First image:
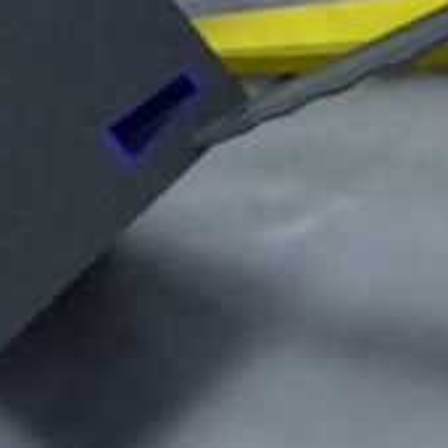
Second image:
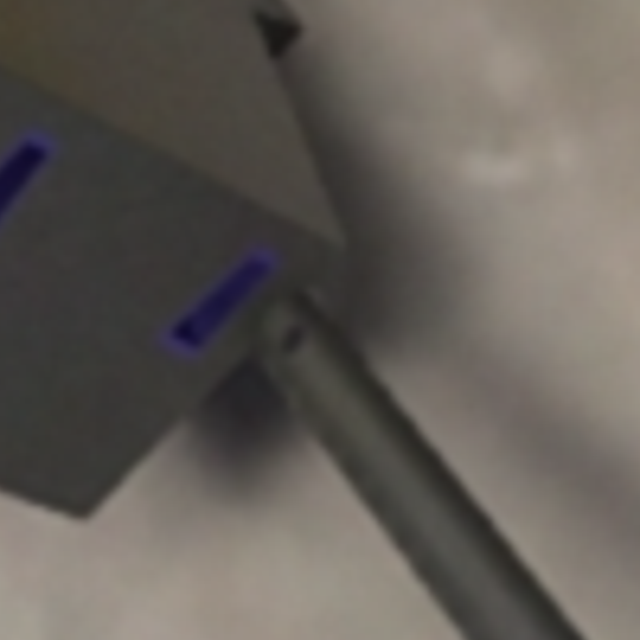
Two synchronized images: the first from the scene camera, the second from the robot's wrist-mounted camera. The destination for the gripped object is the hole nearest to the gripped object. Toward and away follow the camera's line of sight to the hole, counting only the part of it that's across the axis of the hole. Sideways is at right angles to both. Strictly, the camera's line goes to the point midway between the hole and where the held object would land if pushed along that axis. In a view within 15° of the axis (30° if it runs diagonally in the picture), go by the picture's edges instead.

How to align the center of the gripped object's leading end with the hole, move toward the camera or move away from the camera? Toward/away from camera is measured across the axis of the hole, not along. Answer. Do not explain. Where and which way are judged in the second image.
Toward
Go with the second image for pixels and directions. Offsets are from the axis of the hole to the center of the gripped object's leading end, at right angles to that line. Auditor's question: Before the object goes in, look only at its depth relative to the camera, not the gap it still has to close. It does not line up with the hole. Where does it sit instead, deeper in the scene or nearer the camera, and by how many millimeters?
Deeper in the scene, 3 mm
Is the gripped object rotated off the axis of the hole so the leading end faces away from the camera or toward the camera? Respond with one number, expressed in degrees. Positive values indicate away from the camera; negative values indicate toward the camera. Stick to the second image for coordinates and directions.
3
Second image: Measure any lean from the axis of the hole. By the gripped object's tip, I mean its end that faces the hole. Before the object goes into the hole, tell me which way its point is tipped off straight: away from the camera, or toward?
Away
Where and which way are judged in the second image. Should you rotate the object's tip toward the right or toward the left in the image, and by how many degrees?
Toward the right, 11°
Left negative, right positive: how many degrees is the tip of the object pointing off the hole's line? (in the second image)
-11°
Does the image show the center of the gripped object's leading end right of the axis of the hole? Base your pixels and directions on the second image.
Yes
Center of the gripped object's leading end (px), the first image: [198, 136]
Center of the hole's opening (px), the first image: [158, 114]
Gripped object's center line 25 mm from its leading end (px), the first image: [370, 57]
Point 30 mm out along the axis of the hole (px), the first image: [322, 14]
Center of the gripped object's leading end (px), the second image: [272, 311]
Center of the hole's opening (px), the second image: [224, 303]
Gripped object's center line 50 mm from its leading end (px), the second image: [460, 557]
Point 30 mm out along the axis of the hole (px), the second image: [281, 473]
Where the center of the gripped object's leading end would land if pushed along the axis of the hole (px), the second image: [270, 308]
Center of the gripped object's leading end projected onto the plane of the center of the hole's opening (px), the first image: [195, 137]
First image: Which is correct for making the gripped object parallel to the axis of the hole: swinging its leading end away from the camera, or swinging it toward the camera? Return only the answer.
Away
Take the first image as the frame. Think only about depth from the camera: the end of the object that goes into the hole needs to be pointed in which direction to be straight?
Away from the camera
